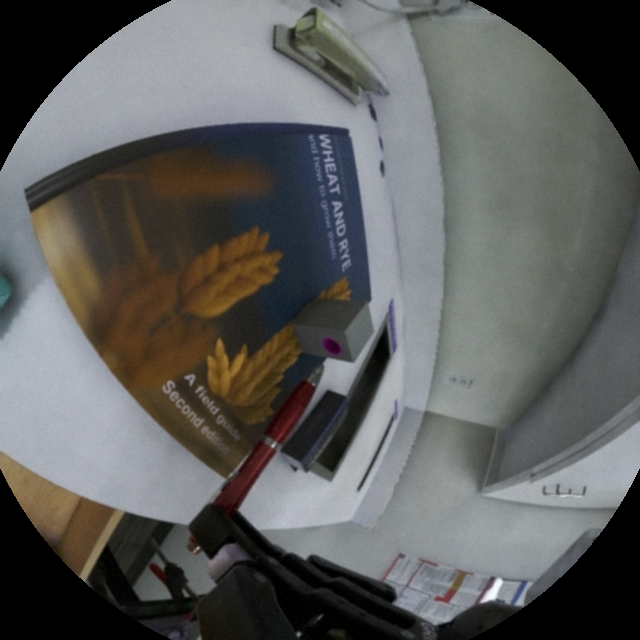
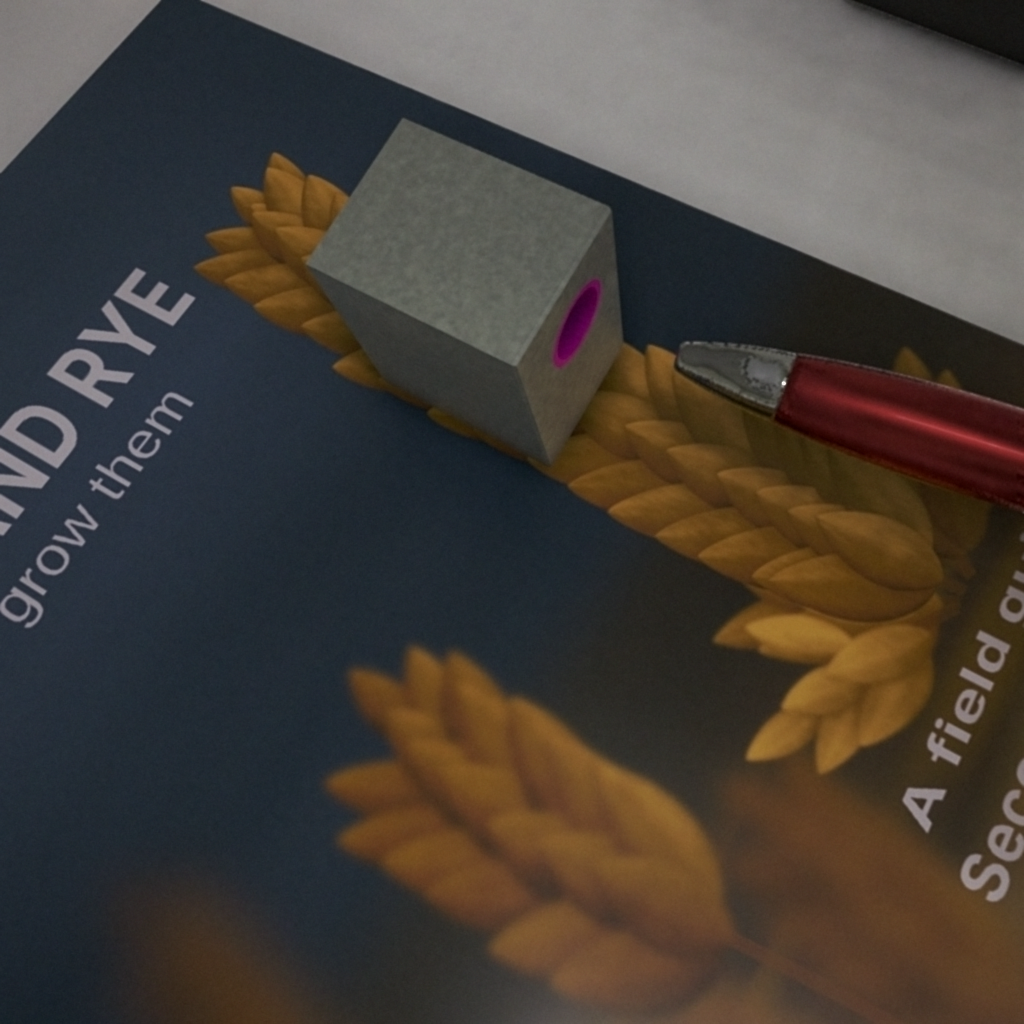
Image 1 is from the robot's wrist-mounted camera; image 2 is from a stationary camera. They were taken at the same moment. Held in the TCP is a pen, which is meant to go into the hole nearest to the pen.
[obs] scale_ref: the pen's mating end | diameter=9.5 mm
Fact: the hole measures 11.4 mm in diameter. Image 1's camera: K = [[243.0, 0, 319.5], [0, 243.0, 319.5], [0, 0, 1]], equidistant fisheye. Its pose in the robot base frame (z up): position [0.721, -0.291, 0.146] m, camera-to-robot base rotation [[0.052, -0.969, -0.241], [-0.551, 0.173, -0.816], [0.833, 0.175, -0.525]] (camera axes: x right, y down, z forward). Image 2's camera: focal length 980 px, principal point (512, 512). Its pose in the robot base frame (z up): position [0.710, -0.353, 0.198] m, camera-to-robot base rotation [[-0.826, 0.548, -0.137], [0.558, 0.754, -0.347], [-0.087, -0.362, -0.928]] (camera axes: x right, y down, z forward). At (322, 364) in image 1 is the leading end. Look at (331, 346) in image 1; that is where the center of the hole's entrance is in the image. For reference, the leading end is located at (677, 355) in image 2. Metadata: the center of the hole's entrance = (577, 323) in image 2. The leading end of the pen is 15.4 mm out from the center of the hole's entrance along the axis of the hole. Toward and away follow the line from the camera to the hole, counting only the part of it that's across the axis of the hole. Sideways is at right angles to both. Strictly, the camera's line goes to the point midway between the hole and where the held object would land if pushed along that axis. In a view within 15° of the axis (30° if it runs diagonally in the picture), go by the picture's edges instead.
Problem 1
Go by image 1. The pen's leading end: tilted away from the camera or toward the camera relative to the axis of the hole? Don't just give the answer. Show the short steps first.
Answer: If it were straight, the pen would be seen about 58° from end-on
It's seen about 66° from end-on
Its tail end leans 66 - 58 = 8° away from the camera, so its leading end points toward the camera
So: Toward
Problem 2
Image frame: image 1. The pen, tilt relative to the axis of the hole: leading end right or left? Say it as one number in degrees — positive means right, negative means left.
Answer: -5
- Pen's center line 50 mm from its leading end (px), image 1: (275, 435)
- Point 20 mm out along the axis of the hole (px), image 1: (315, 367)
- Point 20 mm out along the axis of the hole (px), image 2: (701, 382)
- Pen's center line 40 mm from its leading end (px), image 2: (967, 444)
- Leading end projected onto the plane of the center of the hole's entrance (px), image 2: (581, 310)
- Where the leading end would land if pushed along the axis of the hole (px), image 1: (334, 348)
